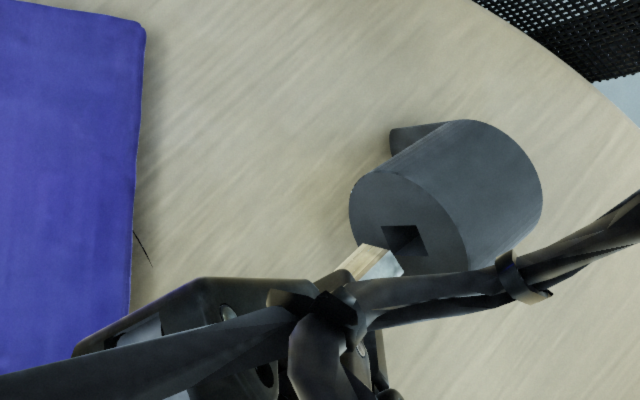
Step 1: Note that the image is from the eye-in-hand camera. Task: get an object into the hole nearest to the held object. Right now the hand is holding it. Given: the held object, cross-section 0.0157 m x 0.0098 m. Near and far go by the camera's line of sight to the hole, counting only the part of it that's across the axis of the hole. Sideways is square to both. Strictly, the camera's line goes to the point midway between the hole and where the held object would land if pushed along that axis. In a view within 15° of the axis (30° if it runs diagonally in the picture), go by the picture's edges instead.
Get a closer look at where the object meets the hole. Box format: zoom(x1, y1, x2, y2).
zoom(340, 200, 440, 300)
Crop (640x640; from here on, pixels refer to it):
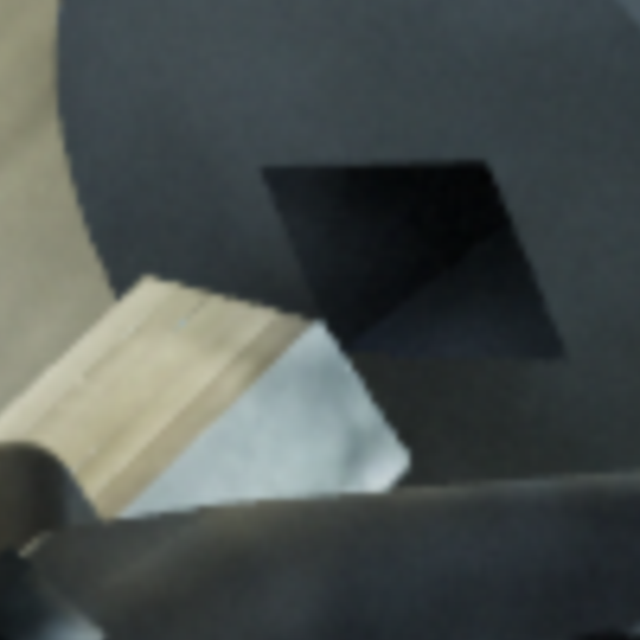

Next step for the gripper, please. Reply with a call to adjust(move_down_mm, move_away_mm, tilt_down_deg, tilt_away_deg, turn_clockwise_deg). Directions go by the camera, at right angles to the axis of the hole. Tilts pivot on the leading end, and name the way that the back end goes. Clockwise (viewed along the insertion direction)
adjust(-0.1, -3.4, -7, -13, -3)

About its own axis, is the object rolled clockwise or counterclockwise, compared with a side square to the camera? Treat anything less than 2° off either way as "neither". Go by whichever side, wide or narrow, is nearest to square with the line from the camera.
clockwise
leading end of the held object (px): (280, 363)
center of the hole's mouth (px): (410, 261)
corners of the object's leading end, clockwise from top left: (149, 272), (329, 315), (416, 458), (234, 408)
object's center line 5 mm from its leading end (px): (216, 426)
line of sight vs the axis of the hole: 52°
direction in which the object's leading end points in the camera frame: [0.70, -0.62, 0.36]

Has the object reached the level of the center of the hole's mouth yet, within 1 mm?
no
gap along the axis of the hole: 0.83 cm
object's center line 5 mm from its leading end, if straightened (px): (217, 411)
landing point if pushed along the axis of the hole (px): (380, 286)
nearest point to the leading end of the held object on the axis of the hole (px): (309, 338)
